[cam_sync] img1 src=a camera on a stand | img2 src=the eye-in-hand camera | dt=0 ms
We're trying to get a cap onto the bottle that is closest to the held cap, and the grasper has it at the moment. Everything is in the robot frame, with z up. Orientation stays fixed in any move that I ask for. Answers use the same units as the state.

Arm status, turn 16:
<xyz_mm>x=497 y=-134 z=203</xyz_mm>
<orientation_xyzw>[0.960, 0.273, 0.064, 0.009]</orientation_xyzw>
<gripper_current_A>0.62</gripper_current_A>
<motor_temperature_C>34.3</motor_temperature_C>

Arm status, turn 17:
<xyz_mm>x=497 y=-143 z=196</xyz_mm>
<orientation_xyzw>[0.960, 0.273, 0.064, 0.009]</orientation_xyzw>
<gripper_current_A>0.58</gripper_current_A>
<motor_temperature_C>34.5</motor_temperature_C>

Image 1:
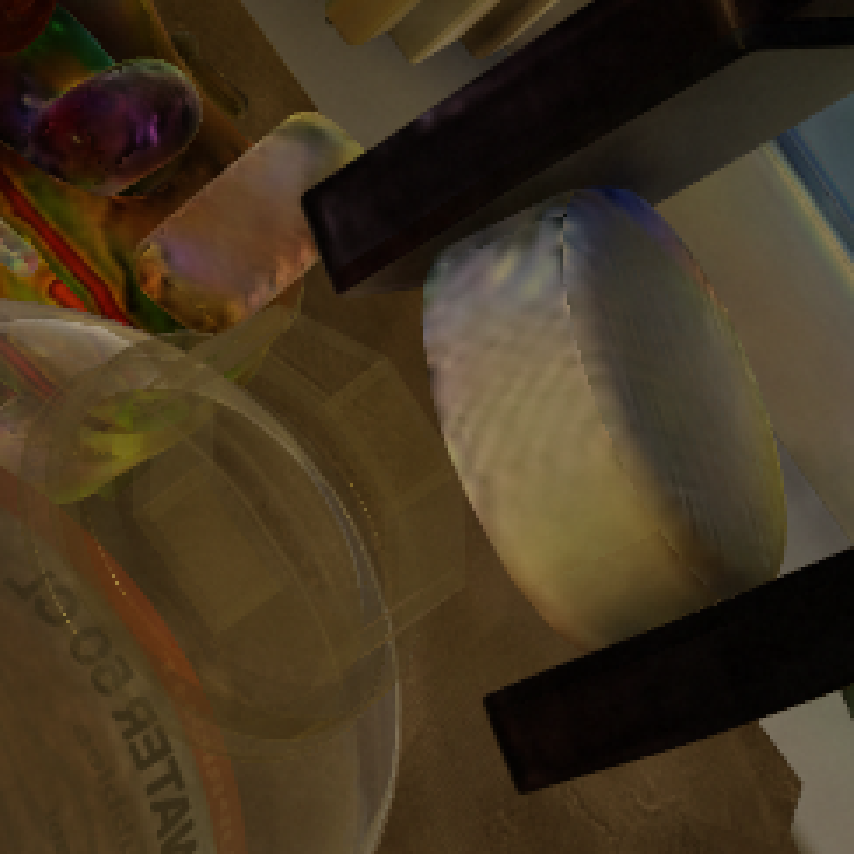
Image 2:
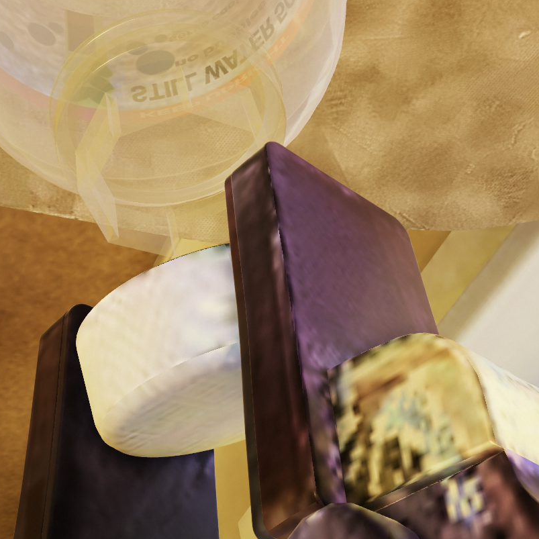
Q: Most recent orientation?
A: [0.960, 0.273, 0.064, 0.009]
